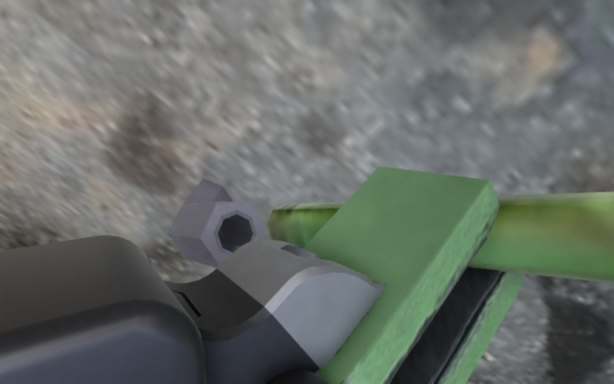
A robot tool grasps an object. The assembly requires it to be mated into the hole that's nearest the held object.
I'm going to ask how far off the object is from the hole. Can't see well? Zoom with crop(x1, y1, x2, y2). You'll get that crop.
crop(150, 140, 330, 320)
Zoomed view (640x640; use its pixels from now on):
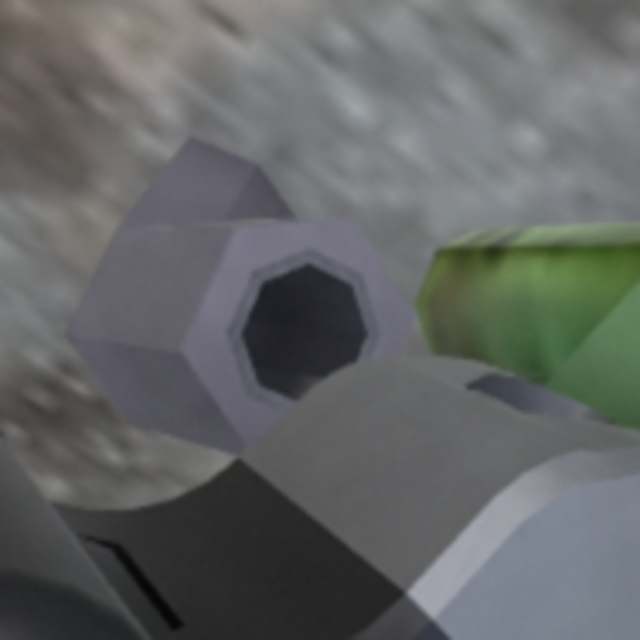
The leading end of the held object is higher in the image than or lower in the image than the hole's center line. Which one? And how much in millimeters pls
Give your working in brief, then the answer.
Leading end at (466, 305), hole at (306, 333)
Gap along the axis ≈ 35.0 mm
Pushed straight in, it lands at (277, 295)
Its miss has a component of 35.6 px up in the image
Scale that way ≈ 9.39 px/mm
Offset = 35.6 / 9.39 = 3.8 mm
Answer: Higher, 3.8 mm
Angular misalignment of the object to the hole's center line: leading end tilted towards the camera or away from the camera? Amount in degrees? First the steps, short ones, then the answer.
Leading end at (466, 305)
10 mm back along its center line: (547, 308)
If it were straight, that would be at (540, 309)
The difference has a component of 7.4 px away from the camera
At about 9.92 px/mm, that's 7.4 / 9.92 = 0.7 mm
Its rear end leans asin(0.7 / 10) = 4° that way, so its leading end points towards the camera
Answer: Towards, 4°
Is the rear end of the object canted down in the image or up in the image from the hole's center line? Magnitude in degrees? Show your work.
Leading end at (466, 305)
10 mm back along its center line: (547, 308)
If it were straight, that would be at (540, 309)
The difference has a component of 1.6 px up in the image
At about 12.86 px/mm, that's 1.6 / 12.86 = 0.1 mm
Its rear end leans asin(0.1 / 10) = 1° that way, so its leading end points down in the image
Answer: Up, 1°
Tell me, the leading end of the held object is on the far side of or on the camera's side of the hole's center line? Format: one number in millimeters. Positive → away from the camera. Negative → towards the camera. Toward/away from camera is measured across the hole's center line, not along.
-3.9
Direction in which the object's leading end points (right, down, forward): [-0.69, 0.05, 0.72]
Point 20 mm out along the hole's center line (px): (405, 343)
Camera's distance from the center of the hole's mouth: 13.5 cm
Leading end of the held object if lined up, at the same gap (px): (499, 353)
